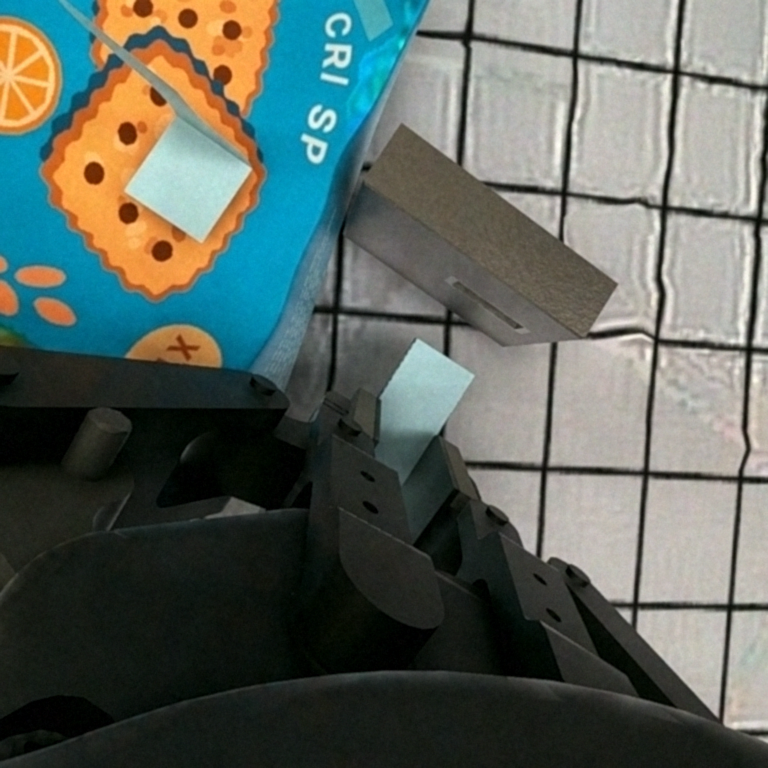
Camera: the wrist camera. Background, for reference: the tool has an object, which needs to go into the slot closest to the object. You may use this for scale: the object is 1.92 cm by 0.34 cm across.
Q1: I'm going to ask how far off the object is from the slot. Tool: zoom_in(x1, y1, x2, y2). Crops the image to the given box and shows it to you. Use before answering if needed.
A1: zoom_in(320, 280, 600, 560)
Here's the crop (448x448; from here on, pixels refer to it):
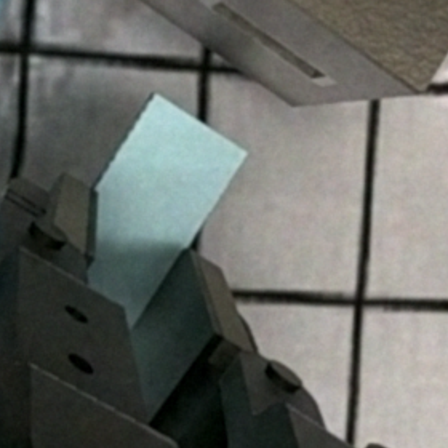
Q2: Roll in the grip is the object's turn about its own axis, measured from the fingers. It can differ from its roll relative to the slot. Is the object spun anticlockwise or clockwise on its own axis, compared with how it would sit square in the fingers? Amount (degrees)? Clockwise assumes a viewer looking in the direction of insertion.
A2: Clockwise, 2°
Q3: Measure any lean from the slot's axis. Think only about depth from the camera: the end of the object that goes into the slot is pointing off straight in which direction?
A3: Toward the camera
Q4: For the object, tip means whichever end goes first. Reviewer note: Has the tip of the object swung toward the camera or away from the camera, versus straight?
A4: The tip has swung 6° toward the camera.
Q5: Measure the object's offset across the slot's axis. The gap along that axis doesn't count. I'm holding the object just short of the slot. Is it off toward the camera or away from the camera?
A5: It's off toward the camera.
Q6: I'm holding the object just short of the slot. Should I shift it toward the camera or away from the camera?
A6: I should shift it away from the camera.
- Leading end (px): (200, 122)
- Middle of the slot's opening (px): (267, 41)
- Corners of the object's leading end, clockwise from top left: (151, 92), (155, 92), (248, 153), (243, 151)
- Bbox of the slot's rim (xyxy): [209, 1, 327, 79]
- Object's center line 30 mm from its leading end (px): (106, 270)
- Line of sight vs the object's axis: 87°
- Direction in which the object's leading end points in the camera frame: [0.53, -0.84, -0.04]
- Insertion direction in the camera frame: [0.54, -0.84, 0.06]
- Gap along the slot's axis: 19.5 mm
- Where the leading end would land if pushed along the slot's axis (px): (261, 27)
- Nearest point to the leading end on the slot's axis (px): (208, 133)
